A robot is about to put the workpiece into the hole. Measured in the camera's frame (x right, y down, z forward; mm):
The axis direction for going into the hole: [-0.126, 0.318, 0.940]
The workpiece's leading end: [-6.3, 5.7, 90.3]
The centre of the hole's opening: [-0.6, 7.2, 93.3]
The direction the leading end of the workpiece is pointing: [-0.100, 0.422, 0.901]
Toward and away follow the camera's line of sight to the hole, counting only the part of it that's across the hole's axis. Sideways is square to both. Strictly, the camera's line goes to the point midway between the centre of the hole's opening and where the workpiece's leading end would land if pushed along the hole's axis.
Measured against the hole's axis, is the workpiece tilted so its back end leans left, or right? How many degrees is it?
3 degrees left
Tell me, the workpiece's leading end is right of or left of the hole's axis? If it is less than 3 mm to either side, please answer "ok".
left
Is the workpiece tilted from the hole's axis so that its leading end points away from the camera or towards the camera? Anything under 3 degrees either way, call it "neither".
towards
